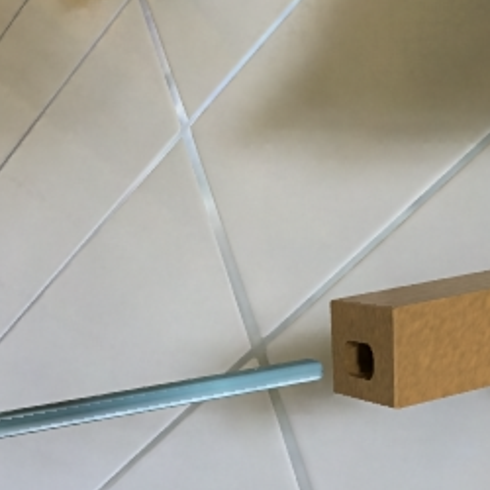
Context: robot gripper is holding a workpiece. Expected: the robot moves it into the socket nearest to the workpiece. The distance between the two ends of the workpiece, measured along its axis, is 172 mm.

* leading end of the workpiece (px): (314, 369)
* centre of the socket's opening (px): (358, 360)
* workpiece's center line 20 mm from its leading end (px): (180, 392)
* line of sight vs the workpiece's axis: 61°
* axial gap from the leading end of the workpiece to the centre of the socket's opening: 7.5 mm
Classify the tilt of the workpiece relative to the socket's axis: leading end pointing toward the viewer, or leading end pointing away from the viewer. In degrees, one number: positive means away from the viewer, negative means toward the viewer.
-3
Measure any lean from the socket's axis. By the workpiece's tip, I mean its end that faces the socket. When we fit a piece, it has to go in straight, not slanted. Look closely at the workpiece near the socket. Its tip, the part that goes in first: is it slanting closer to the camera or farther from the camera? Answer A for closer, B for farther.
A
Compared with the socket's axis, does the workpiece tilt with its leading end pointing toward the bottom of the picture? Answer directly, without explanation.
yes
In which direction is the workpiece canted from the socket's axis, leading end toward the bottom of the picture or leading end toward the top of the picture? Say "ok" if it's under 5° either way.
ok
